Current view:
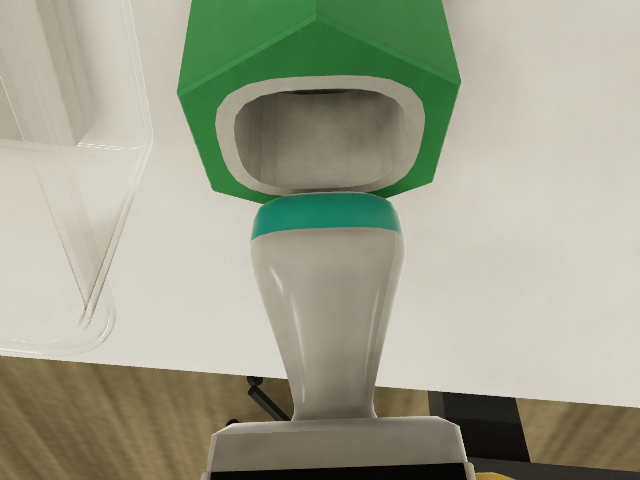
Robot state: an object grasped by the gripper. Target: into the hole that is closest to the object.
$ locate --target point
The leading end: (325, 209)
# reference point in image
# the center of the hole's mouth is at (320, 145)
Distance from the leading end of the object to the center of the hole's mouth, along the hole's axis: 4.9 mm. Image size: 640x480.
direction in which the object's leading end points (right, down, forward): [-0.03, -0.93, 0.38]
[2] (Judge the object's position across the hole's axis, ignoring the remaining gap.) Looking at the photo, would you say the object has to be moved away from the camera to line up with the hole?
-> No
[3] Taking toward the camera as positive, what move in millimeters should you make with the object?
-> 12.4 mm
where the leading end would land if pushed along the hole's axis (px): (324, 187)
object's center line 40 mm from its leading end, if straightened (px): (334, 436)
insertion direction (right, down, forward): [-0.03, -0.87, 0.50]
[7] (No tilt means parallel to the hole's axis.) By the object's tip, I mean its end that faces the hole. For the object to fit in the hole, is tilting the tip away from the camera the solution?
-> Yes
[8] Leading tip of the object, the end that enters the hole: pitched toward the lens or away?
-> Toward the lens
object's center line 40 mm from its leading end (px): (334, 439)
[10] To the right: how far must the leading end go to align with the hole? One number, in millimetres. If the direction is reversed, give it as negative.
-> -0.3
